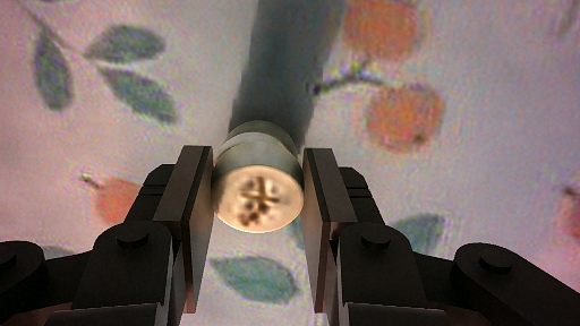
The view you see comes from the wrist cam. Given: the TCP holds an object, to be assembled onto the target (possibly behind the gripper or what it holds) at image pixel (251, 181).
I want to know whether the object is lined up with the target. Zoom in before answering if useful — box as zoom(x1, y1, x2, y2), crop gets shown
zoom(170, 70, 370, 270)
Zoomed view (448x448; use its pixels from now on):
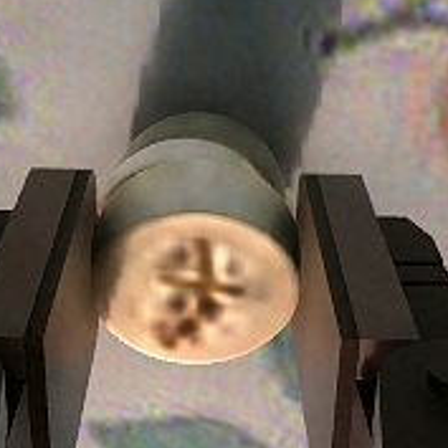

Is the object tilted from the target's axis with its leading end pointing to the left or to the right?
Left

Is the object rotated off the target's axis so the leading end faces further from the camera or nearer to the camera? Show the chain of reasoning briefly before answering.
Leading end at (196, 237)
10 mm back along its center line: (196, 292)
If it were straight, that would be at (187, 271)
The difference has a component of 20.0 px further from the camera
At about 8.11 px/mm, that's 20.0 / 8.11 = 2.5 mm
Its back end leans asin(2.5 / 10) = 14° that way, so its leading end points nearer to the camera
Final answer: Nearer

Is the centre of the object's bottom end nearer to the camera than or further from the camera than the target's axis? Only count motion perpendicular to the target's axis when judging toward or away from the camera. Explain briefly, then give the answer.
Leading end at (196, 237), target at (181, 248)
Gap along the axis ≈ 7.1 mm
Pushed straight on, it lands at (202, 215)
Its miss has a component of 37.3 px nearer to the camera
Scale that way ≈ 7.23 px/mm
Offset = 37.3 / 7.23 = 5.2 mm
Final answer: Nearer
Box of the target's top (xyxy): [90, 161, 274, 331]
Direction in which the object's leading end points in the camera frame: [-0.05, -0.60, 0.80]
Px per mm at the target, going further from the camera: 7.1
